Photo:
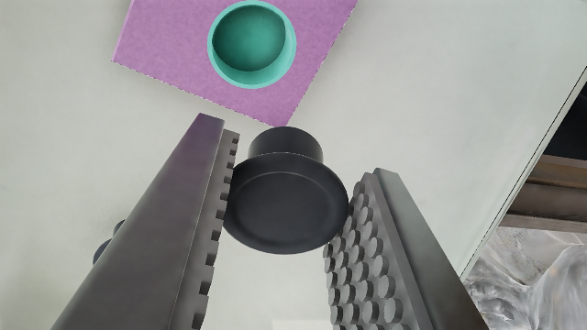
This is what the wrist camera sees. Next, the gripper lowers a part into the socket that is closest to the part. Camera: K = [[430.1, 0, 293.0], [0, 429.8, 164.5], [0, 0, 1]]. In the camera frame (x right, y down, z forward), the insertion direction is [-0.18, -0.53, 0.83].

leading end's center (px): [285, 157]
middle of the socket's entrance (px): [252, 46]
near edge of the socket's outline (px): [239, 6]
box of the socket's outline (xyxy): [211, 5, 292, 84]
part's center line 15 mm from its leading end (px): [282, 205]
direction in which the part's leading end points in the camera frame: [0.02, -0.62, 0.79]
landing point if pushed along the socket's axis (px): [266, 98]
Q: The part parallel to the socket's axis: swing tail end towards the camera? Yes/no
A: yes
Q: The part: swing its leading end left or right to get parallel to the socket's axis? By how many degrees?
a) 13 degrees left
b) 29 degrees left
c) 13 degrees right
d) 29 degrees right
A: a
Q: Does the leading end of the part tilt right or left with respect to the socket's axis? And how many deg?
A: right, 13 degrees
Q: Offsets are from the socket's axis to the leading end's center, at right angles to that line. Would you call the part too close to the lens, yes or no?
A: No
